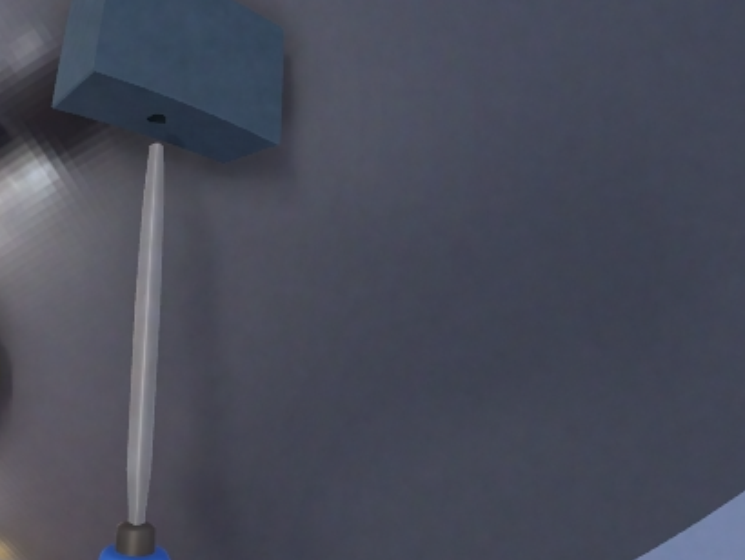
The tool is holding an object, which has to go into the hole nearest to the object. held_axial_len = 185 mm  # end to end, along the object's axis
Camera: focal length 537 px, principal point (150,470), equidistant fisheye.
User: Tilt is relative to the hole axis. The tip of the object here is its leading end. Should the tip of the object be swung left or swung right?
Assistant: It should be swung right.
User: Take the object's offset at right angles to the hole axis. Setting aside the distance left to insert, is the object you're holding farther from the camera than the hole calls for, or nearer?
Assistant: Farther
